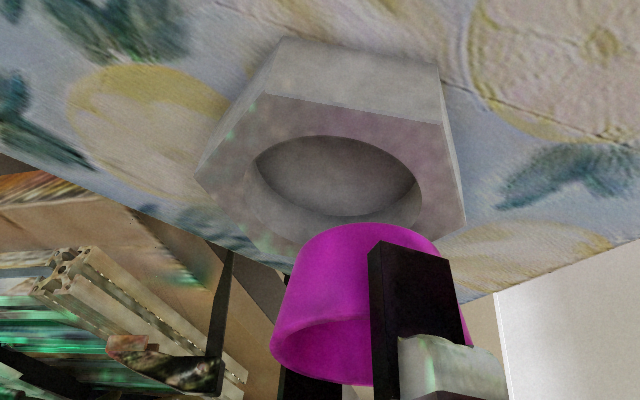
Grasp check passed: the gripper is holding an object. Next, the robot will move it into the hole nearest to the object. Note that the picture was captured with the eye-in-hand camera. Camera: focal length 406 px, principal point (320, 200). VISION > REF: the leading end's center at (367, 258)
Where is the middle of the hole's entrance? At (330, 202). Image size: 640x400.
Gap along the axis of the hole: 10 mm
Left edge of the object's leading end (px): (301, 255)
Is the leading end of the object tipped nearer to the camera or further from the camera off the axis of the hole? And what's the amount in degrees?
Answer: Further, 1°
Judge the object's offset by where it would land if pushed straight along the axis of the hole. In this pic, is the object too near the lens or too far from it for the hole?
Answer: Too far
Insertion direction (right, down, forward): [0.12, -0.77, 0.63]
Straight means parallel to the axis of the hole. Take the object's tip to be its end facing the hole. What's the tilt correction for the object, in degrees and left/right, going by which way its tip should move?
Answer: 3° right
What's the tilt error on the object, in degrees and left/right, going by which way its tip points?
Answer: 3° left
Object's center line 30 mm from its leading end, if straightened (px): (363, 343)
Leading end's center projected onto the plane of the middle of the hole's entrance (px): (369, 236)
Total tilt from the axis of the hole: 3°
